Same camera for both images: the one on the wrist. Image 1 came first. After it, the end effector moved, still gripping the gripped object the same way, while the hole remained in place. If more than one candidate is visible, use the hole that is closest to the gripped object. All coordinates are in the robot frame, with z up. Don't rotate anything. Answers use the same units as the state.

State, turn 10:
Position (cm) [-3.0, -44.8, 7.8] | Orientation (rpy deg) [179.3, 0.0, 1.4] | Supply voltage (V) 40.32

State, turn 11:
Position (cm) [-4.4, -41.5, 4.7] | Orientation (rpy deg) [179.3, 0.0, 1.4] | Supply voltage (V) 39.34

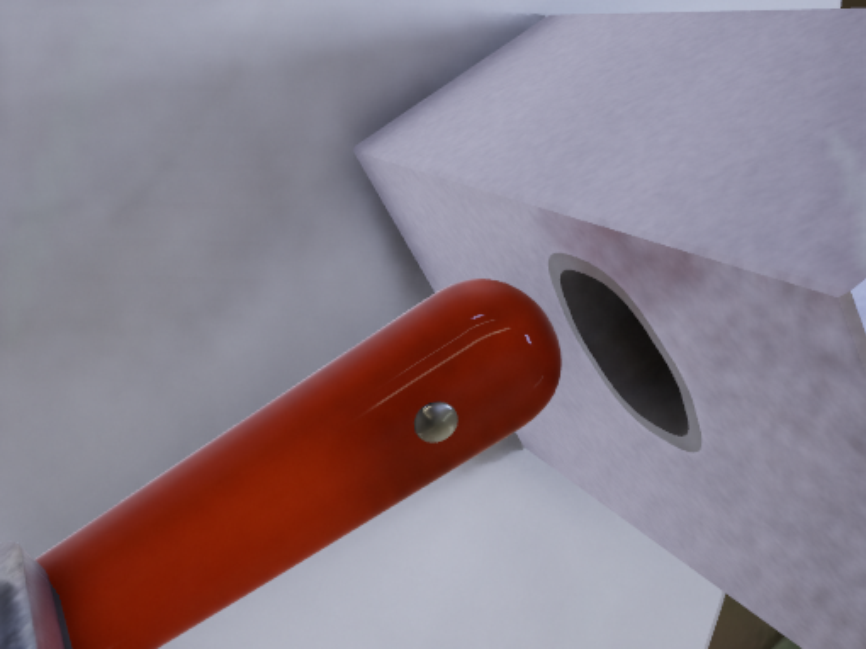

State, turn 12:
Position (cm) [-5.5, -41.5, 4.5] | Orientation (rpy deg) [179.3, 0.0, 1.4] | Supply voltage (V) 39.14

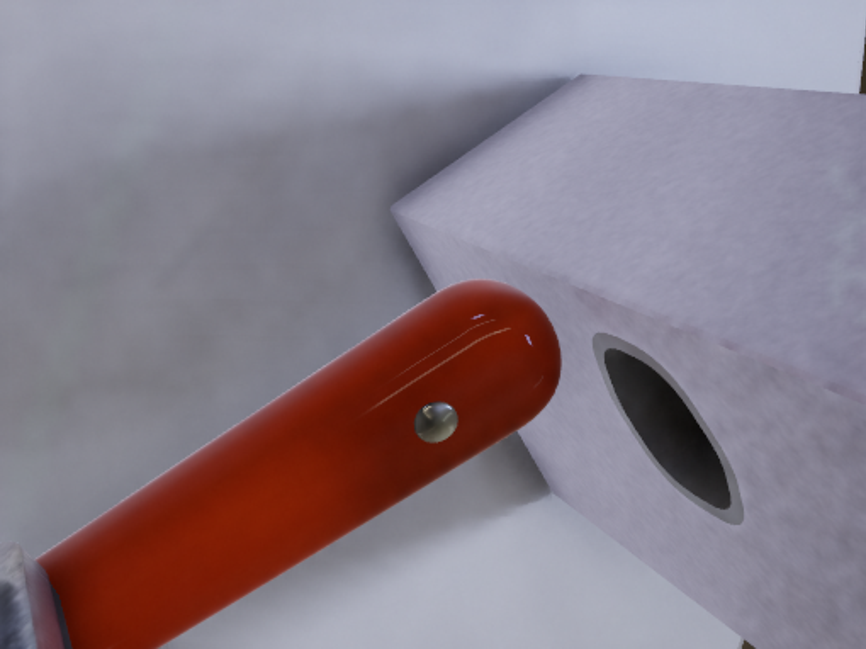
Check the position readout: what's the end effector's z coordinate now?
4.5
